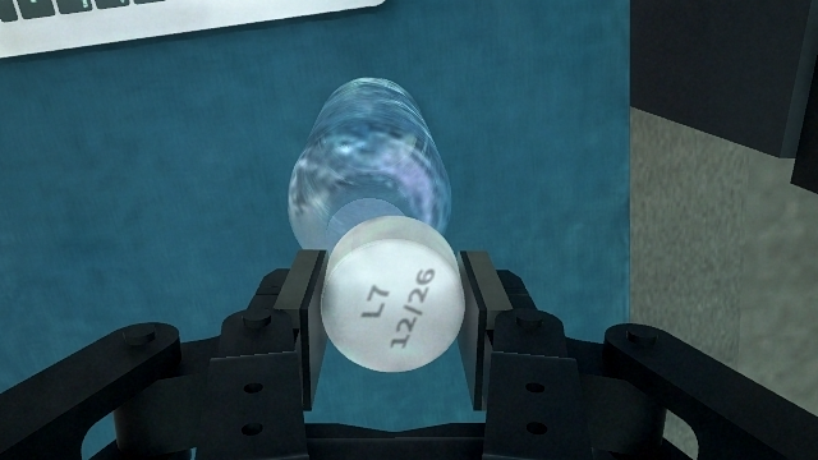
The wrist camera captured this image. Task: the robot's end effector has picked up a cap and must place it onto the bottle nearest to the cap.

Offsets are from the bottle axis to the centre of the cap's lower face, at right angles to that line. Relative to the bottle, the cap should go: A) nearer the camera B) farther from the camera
B
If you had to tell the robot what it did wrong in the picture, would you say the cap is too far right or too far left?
I'd say it's too far right.
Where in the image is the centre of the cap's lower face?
[392, 278]
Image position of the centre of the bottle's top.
[369, 240]
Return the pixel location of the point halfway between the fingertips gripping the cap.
[392, 297]
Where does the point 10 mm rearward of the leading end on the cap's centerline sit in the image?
[393, 295]
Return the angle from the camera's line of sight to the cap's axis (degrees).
21.7
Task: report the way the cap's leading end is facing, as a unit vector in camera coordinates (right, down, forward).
[-0.04, -0.30, 0.95]
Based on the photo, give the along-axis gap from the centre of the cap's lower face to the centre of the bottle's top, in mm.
35.5
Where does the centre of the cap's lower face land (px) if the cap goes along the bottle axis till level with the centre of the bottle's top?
[388, 231]
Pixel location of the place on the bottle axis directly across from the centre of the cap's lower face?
[369, 289]
